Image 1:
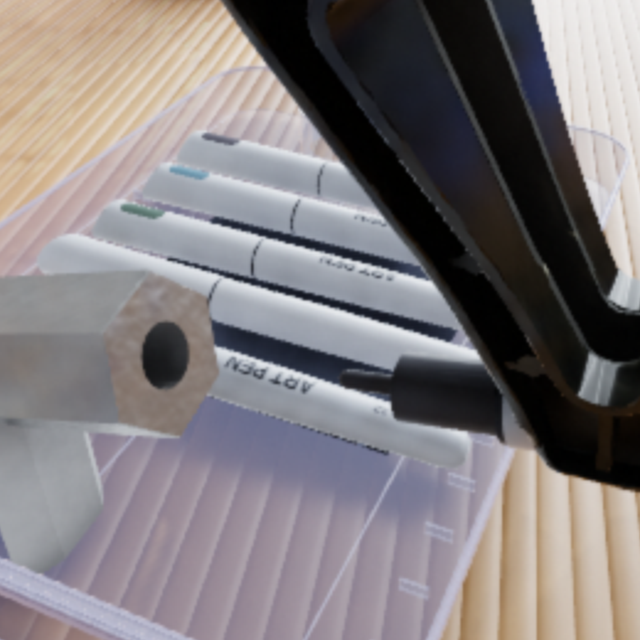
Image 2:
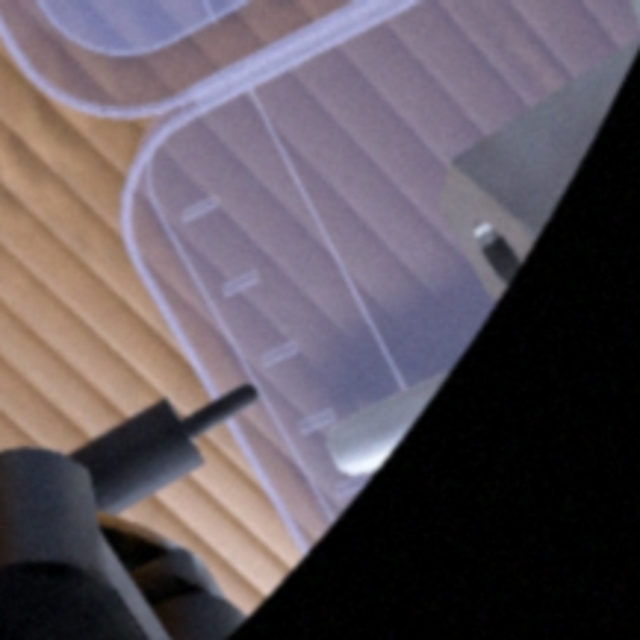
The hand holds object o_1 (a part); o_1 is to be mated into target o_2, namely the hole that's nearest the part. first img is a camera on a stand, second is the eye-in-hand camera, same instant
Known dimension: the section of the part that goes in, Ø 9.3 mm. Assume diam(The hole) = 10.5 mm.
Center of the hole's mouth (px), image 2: (502,259)
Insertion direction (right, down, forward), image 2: [0.84, -0.55, -0.02]
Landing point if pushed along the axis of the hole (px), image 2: (487,238)
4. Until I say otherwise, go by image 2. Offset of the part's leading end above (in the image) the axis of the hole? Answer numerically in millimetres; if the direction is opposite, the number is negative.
+3.0
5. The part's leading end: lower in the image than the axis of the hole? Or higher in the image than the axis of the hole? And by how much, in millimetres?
3.0 mm higher
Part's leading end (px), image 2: (257,389)
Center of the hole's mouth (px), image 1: (166,355)
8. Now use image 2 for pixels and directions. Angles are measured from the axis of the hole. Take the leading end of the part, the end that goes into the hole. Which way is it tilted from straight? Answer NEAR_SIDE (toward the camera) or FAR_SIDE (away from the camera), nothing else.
NEAR_SIDE
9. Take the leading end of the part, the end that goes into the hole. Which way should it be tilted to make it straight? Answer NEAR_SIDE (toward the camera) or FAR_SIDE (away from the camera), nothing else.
FAR_SIDE
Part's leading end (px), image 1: (340,378)
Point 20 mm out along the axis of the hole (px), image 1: (273,356)
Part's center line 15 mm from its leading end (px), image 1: (444,390)
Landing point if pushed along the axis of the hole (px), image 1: (160,373)
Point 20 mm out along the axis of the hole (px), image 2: (357,354)
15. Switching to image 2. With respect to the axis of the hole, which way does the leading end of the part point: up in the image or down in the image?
Down
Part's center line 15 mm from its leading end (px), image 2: (145,454)
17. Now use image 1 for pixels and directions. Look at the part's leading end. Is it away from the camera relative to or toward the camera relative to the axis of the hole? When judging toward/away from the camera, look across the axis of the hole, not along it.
Toward
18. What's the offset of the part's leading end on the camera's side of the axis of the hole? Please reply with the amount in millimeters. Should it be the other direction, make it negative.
+1.0
